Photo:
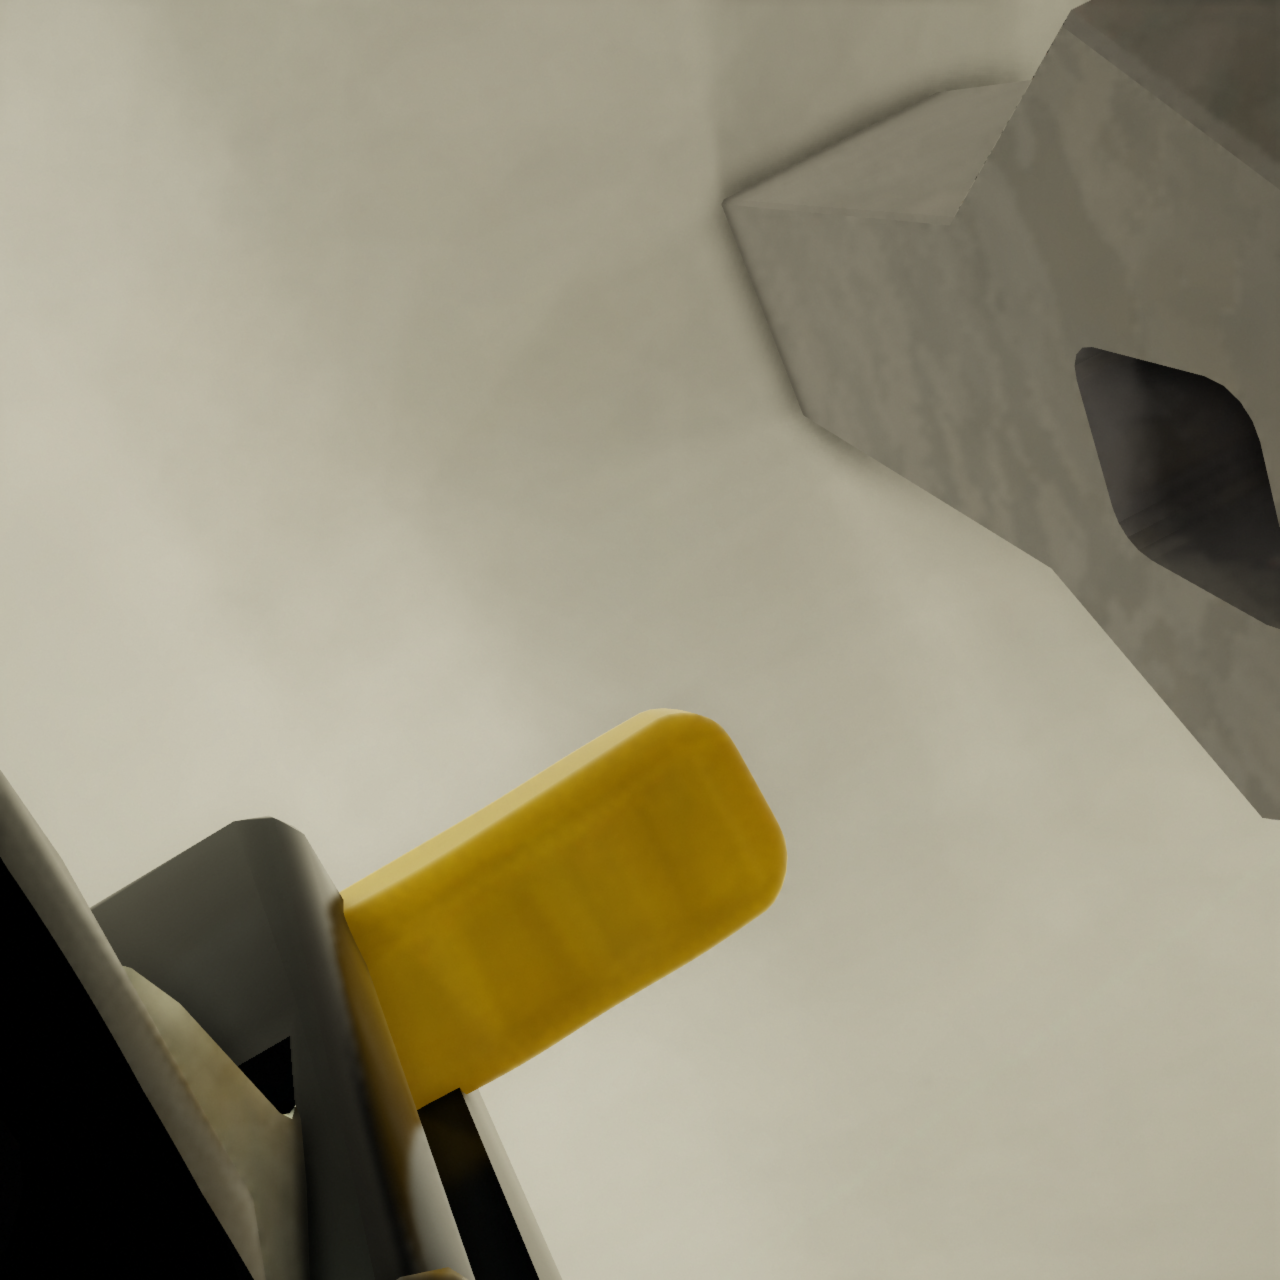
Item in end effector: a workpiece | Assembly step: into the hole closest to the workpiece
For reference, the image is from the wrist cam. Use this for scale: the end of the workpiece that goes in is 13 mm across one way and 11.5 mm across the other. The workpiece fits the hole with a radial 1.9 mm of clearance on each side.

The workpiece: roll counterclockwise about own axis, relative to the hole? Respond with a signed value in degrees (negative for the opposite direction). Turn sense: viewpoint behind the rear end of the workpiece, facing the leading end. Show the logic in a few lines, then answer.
Across its leading end, its midline runs from (700, 695) to (790, 853)
Matched to the hole, that would run from (710, 702) to (779, 842)
So it's rolled about 22° counterclockwise
Answer: 22

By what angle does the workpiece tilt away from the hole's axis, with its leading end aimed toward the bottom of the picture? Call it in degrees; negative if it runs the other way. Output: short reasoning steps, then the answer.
Leading end at (745, 774)
20 mm back along its center line: (428, 965)
If it were straight, that would be at (421, 943)
The difference has a component of 21.9 px toward the bottom of the picture
At about 18.67 px/mm, that's 21.9 / 18.67 = 1.2 mm
Its rear end leans asin(1.2 / 20) = 3° that way, so its leading end points toward the top of the picture
Answer: -3

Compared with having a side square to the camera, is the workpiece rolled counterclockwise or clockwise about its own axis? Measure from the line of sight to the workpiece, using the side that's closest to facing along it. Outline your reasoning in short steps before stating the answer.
Across its leading end, its midline runs from (700, 695) to (790, 853)
Square to the camera, that would run from (698, 696) to (794, 854)
So it's rolled about 11° clockwise
Answer: Clockwise

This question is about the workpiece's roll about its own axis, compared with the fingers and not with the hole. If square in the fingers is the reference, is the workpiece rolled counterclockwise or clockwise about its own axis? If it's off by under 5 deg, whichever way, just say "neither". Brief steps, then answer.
Across its leading end, its midline runs from (700, 695) to (790, 853)
Square in the fingers, that would run from (709, 702) to (779, 842)
So it's rolled about 21° counterclockwise
Answer: Counterclockwise

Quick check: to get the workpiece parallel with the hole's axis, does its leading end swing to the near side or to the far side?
Near side

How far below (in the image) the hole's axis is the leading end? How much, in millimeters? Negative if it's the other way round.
3.4

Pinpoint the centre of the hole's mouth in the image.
(1177, 482)

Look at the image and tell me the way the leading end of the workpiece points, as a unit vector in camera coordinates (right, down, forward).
[0.86, -0.50, 0.11]

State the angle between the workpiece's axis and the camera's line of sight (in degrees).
83 deg

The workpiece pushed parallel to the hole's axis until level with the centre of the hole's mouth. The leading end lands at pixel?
(1209, 533)

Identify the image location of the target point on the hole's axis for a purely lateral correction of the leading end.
(717, 720)
